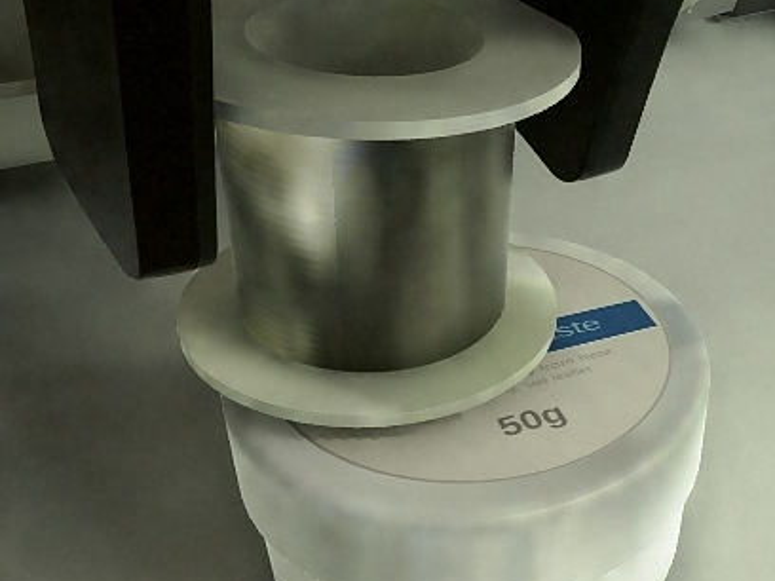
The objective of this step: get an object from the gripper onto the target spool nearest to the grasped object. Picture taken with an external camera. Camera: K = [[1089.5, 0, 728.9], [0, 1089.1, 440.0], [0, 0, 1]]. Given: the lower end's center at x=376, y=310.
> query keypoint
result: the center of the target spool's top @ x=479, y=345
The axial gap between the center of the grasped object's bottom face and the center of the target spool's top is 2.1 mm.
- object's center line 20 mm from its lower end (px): x=367, y=151
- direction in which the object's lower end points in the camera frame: [-0.15, 0.78, 0.61]
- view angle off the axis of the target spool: 56 degrees
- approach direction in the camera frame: [-0.14, 0.78, 0.62]
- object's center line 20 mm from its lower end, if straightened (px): x=365, y=151
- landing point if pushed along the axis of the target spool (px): x=377, y=325
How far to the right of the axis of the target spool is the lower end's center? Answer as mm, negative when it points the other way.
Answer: -11.6
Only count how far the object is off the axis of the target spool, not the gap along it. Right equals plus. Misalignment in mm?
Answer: -11.6 mm
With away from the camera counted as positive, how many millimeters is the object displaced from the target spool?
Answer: 4.4 mm
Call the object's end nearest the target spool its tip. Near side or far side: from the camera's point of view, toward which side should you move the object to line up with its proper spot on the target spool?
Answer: Near side
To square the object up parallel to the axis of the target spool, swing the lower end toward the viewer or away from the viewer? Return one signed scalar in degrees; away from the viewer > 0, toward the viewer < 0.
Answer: 0
